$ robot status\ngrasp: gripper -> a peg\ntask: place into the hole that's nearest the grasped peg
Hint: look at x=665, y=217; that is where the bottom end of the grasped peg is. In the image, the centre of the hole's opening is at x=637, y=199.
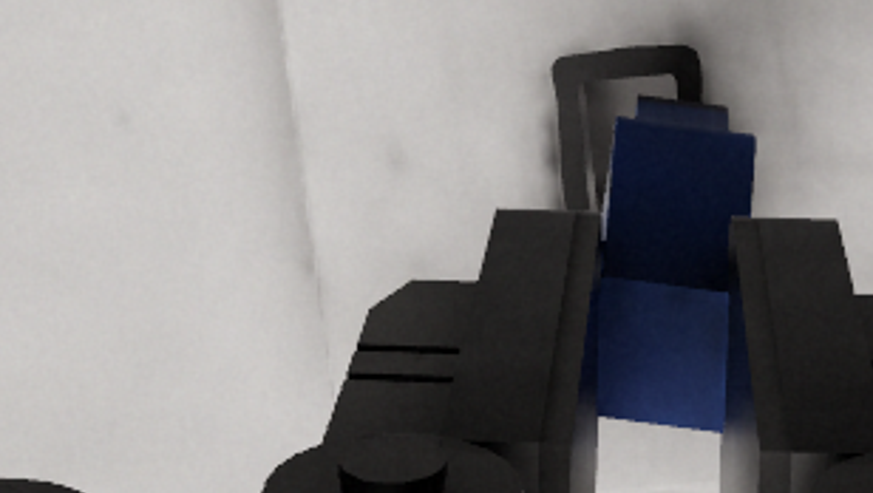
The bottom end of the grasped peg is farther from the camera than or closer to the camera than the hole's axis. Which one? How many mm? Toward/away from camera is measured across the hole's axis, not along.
0.0 mm

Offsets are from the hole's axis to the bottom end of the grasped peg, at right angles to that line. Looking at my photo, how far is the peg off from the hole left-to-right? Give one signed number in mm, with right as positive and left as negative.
+2.1 mm

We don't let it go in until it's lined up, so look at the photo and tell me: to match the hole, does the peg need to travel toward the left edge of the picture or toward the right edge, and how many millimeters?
Toward the left edge, 2.1 mm

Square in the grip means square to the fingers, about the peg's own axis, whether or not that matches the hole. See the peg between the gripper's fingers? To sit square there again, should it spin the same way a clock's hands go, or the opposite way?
It should spin the opposite way to a clock's hands, by 6°.

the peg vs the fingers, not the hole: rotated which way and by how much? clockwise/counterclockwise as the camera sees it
clockwise, 6°

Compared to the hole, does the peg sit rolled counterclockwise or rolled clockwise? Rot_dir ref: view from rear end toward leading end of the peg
Clockwise

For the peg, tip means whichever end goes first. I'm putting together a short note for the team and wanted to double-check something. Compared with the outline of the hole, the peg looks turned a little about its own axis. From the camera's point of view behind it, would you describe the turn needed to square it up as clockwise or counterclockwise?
Counterclockwise

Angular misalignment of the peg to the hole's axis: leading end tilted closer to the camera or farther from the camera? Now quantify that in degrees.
1° farther
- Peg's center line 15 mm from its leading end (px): x=664, y=292
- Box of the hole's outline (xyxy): [574, 72, 699, 322]
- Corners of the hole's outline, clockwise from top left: x=574, y=81, x=676, y=72, x=699, y=313, x=600, y=322
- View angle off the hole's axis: 20°
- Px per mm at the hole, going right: 13.3
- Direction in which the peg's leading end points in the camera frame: [0.01, -0.26, 0.97]
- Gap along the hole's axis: 3.8 mm
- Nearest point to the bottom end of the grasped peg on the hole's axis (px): x=637, y=216
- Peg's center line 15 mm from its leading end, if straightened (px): x=665, y=294
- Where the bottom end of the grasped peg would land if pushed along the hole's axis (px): x=665, y=199
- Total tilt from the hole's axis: 1°
